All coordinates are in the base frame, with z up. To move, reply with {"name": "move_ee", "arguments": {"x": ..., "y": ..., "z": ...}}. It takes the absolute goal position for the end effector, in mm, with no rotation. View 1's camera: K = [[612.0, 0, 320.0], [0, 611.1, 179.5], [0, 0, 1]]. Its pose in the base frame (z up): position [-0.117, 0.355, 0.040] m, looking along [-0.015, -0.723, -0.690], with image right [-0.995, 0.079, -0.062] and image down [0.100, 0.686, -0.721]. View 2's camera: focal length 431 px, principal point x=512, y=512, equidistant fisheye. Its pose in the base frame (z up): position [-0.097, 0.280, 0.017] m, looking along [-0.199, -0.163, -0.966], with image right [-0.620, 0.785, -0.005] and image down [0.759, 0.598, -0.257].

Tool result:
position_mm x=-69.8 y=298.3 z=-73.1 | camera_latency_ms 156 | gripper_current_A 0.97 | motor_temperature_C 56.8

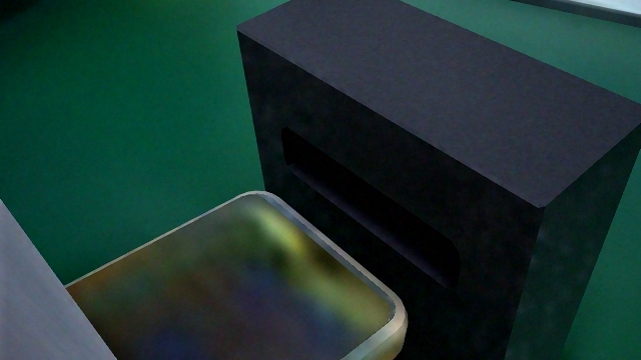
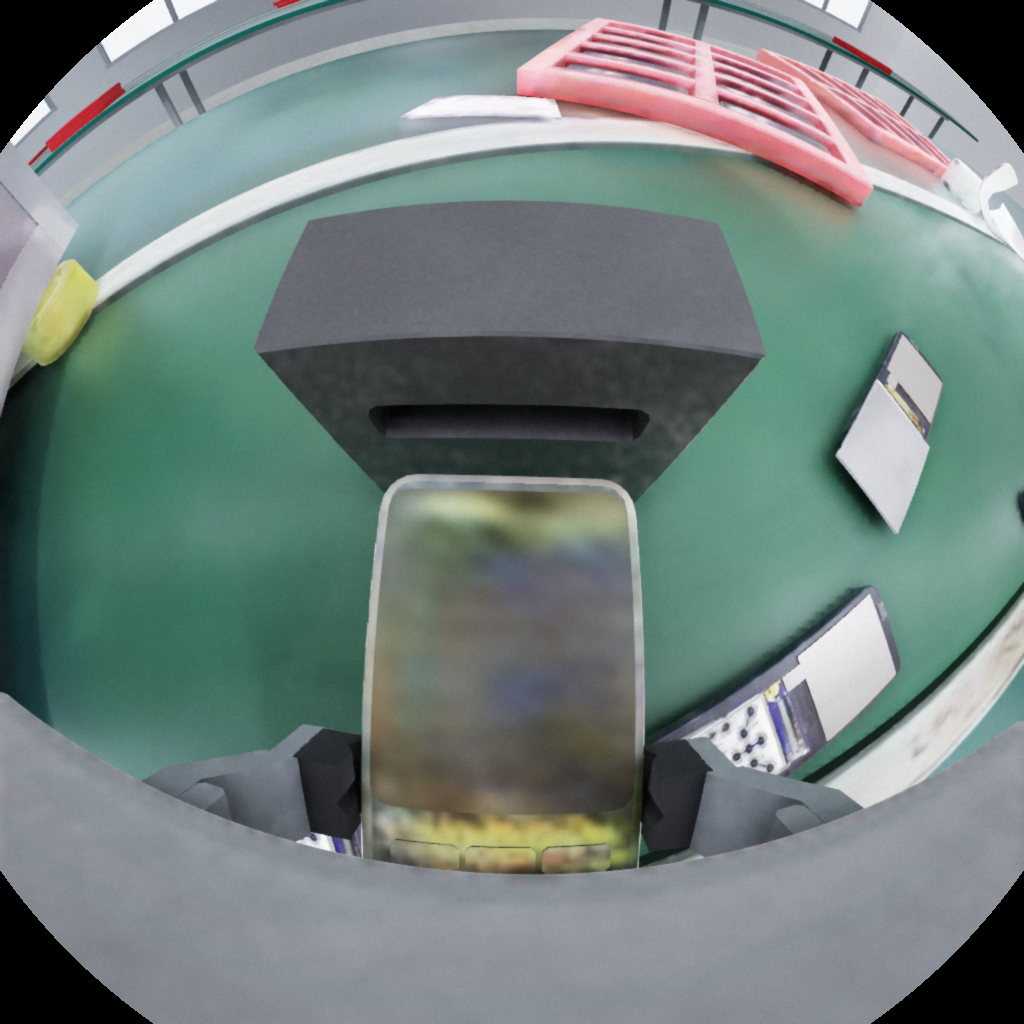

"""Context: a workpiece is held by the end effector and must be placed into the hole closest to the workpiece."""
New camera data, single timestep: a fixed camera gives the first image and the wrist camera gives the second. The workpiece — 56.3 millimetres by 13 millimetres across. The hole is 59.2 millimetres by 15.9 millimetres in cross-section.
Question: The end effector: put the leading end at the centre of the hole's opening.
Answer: {"name": "move_ee", "arguments": {"x": -77.2, "y": 292.4, "z": -61.7}}
